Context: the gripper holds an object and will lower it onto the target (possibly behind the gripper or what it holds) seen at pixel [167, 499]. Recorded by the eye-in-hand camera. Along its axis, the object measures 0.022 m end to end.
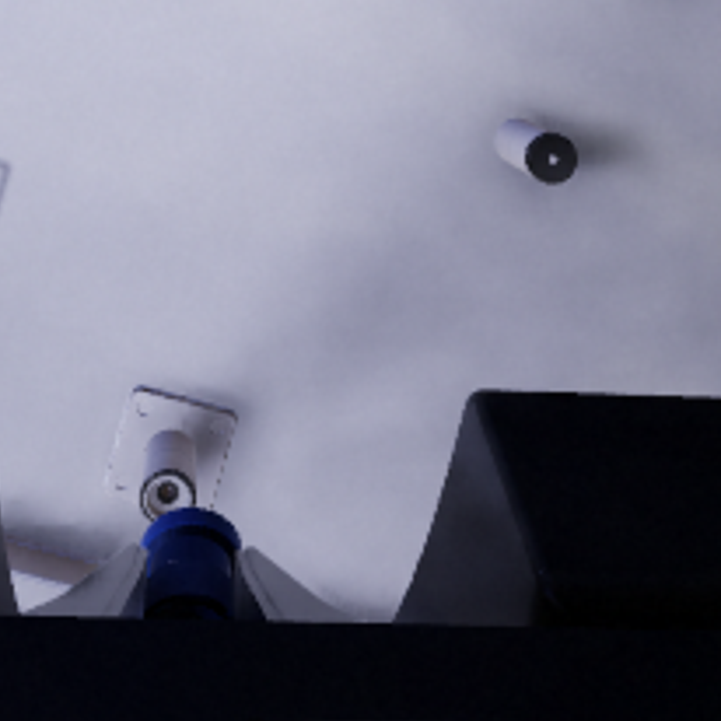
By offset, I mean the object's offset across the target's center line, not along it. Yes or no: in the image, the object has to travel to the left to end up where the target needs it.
Yes
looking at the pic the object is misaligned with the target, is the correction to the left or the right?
to the left
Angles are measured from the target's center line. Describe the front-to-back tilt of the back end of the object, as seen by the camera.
Leaning away from the camera
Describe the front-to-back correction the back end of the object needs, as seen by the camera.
Leaning toward the camera
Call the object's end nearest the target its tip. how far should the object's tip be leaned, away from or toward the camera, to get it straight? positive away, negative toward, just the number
+15°
